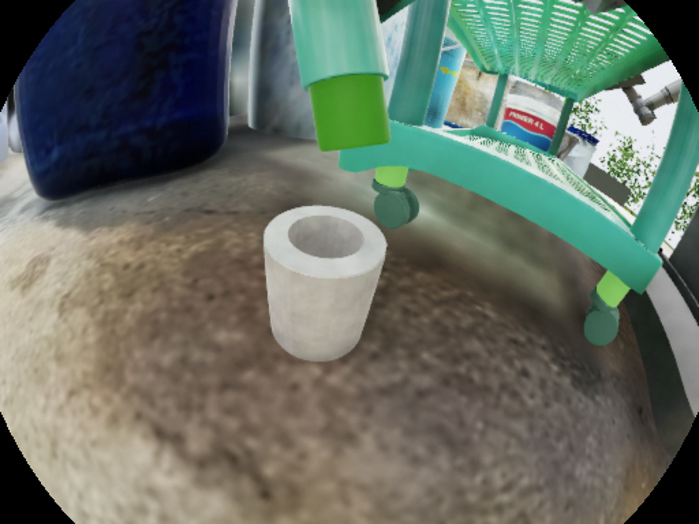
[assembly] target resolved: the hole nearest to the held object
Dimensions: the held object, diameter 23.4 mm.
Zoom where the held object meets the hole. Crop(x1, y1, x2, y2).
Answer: crop(150, 0, 560, 410)
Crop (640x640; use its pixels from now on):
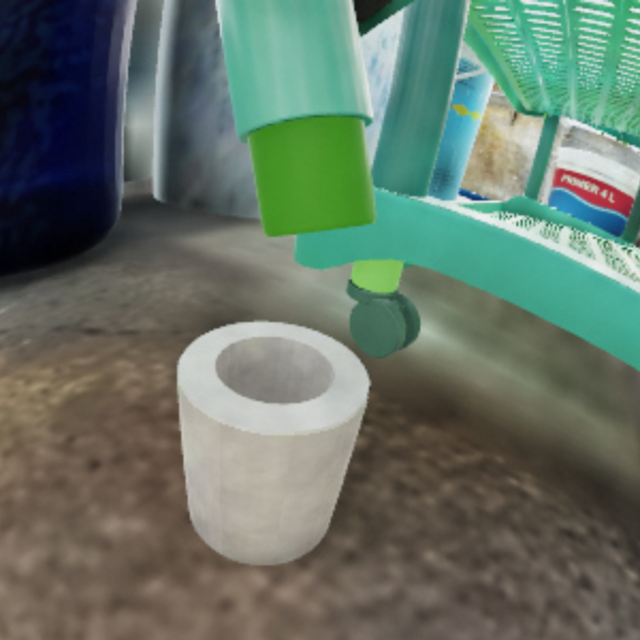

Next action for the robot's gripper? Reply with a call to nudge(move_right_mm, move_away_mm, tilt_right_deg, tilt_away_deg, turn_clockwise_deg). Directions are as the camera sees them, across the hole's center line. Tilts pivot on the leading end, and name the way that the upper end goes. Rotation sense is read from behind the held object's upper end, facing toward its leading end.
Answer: nudge(-4.6, -3.0, 17, -11, 0)

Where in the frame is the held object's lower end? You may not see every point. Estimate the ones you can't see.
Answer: (320, 228)

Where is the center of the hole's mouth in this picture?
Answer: (275, 366)

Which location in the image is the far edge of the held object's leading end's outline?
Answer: (322, 225)

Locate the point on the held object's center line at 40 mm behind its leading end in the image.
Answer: (287, 22)

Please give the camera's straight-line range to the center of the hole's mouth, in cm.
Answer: 8.2 cm

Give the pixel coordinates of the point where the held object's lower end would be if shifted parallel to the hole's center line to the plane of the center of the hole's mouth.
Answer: (298, 361)

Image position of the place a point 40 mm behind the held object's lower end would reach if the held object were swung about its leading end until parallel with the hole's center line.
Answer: (360, 9)
